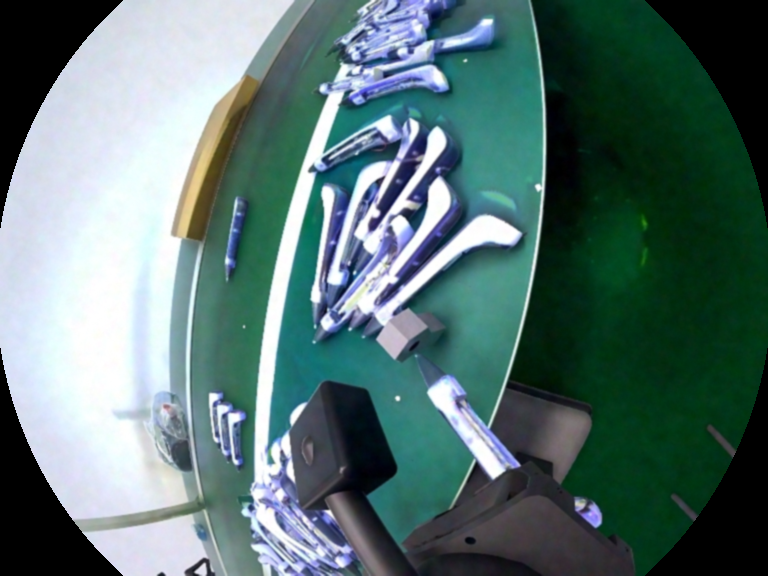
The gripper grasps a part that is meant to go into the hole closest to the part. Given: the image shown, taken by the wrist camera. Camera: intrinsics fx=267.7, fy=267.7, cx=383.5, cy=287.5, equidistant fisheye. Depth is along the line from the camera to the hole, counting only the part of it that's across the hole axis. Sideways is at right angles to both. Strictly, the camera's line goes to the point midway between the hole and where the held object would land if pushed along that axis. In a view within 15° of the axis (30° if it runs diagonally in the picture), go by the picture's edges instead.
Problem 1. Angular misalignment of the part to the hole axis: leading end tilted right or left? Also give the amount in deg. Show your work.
Leading end at (415, 351)
50 mm back along its center line: (455, 400)
If it were straight, that would be at (460, 397)
The difference has a component of 5.9 px left
At about 1.42 px/mm, that's 5.9 / 1.42 = 4.2 mm
Its back end leans asin(4.2 / 50) = 5° that way, so its leading end points right
Final answer: right, 5 degrees
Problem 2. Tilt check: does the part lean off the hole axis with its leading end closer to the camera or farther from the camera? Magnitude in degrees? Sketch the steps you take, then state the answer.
If it were straight, the part would be seen about 76° from end-on
It's seen about 64° from end-on
Its back end leans 76 - 64 = 12° closer to the camera, so its leading end points farther from the camera
Final answer: farther, 12 degrees
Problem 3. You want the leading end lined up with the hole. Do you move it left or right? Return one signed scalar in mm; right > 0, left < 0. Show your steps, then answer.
Leading end at (415, 351), hole at (414, 346)
Gap along the axis ≈ 3.6 mm
Pushed straight in, it lands at (412, 348)
Its miss has a component of 3.2 px left
Scale that way ≈ 1.3 px/mm
Offset = 3.2 / 1.3 = 2.5 mm
Final answer: 2.5
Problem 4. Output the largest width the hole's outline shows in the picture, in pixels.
15 px
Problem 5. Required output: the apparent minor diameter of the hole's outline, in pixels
4 px
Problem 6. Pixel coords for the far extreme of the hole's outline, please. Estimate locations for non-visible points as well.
(415, 347)
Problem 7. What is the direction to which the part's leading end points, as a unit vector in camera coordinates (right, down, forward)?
[-0.50, -0.57, 0.65]
